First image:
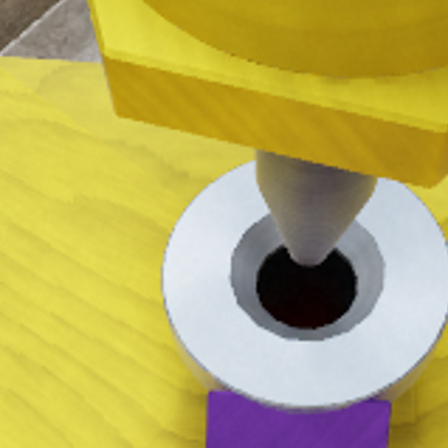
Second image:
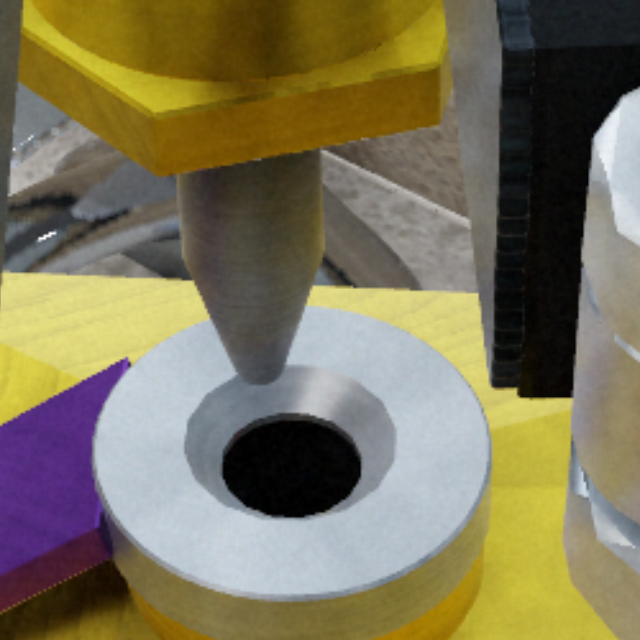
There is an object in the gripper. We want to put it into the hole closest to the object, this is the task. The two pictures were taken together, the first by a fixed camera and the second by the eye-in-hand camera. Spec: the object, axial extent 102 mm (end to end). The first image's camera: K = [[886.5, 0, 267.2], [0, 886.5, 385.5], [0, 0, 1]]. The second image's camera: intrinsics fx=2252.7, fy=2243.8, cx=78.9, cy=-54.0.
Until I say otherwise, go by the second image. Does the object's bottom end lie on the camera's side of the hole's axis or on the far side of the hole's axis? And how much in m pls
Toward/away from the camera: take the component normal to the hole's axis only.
Far side, 0.0002 m
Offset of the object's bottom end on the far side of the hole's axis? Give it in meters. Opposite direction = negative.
0.0002
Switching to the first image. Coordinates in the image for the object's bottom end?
[308, 249]
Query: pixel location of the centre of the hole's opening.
[307, 271]
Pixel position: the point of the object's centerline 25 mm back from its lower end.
[327, 53]
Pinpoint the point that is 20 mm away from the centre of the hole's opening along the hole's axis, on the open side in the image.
[313, 148]
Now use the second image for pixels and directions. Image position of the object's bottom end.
[259, 367]
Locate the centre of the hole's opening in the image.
[289, 440]
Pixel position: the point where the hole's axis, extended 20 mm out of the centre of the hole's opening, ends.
[278, 240]
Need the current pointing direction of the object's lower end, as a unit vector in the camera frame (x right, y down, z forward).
[0.08, 0.81, 0.57]
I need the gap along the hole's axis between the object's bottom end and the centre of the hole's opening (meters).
0.0075 m
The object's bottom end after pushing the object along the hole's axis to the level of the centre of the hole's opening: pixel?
[263, 439]
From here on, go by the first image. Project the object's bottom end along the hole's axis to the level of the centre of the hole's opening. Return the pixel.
[306, 287]
